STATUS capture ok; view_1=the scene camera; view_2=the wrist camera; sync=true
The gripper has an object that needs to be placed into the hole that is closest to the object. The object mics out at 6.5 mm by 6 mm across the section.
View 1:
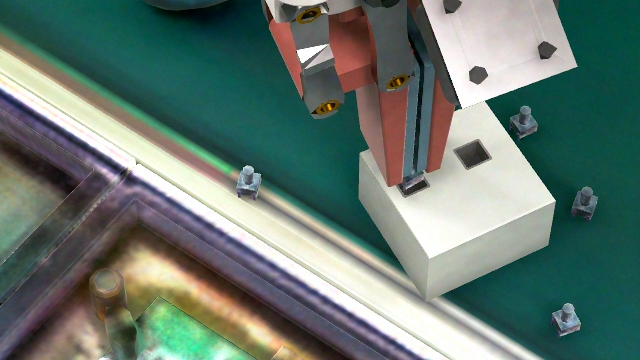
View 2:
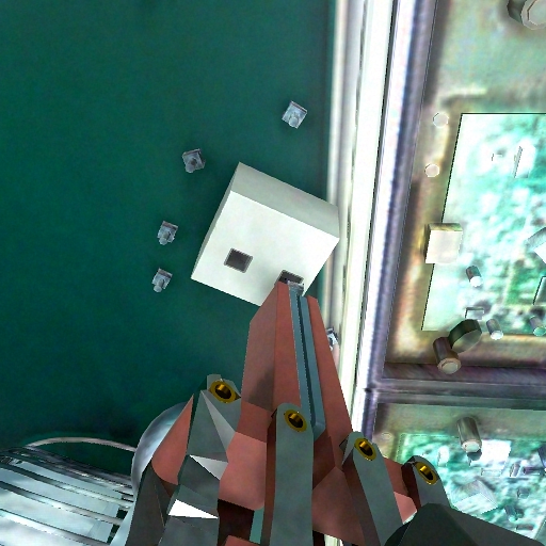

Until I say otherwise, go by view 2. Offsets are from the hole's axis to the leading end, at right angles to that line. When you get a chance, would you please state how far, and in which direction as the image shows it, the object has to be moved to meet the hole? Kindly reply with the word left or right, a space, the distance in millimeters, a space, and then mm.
left 1.6 mm
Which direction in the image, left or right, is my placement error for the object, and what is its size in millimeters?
Right, 1.6 mm
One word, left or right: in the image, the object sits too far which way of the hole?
right
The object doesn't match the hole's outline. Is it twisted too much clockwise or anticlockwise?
anticlockwise
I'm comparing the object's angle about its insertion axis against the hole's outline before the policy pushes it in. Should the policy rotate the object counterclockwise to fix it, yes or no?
No.
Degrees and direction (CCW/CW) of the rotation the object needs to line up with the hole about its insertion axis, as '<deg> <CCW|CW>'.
5 CW
